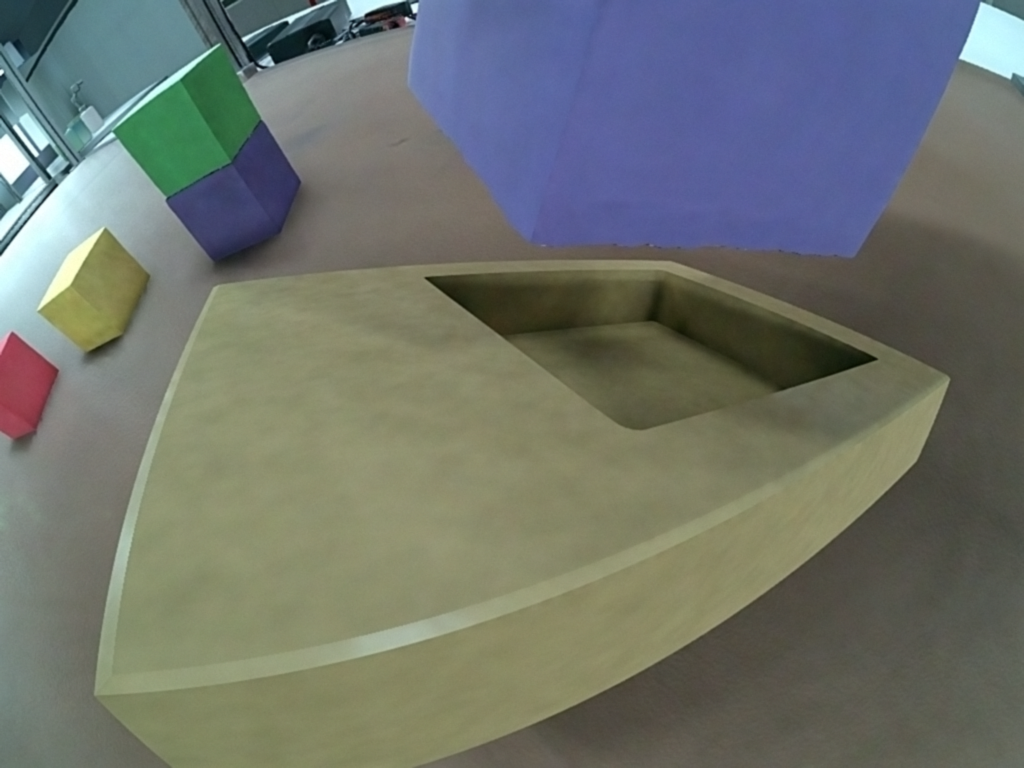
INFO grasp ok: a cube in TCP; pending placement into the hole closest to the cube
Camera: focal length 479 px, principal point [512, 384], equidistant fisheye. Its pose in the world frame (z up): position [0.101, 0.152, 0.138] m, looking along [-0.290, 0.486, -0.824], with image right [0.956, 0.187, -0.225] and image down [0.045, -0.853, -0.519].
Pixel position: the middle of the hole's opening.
[654, 310]
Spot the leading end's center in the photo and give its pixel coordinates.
[627, 152]
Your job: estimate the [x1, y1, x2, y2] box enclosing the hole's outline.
[421, 269, 880, 434]
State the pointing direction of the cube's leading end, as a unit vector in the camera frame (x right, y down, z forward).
[-0.19, 0.67, 0.72]
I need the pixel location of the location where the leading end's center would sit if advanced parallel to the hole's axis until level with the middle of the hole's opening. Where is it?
[609, 308]
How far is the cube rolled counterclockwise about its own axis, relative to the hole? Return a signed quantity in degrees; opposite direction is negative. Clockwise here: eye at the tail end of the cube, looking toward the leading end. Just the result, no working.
-3
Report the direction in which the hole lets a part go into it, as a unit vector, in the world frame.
[-0.15, -0.57, -0.81]
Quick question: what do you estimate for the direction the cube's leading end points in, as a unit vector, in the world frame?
[-0.36, -0.25, -0.90]
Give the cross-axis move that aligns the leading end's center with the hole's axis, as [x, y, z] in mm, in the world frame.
[7.7, 2.2, -3.0]
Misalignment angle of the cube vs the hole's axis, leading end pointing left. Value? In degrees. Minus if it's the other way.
13
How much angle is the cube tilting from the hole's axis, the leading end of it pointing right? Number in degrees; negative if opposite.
-13
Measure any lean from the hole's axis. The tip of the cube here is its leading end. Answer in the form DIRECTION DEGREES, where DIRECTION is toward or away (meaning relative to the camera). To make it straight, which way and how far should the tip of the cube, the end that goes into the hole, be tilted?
toward 19
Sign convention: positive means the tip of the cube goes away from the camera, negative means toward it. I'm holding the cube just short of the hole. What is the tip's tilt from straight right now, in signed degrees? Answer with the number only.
19
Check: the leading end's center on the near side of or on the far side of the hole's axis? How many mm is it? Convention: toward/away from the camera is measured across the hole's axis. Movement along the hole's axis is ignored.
near side, 3.5 mm
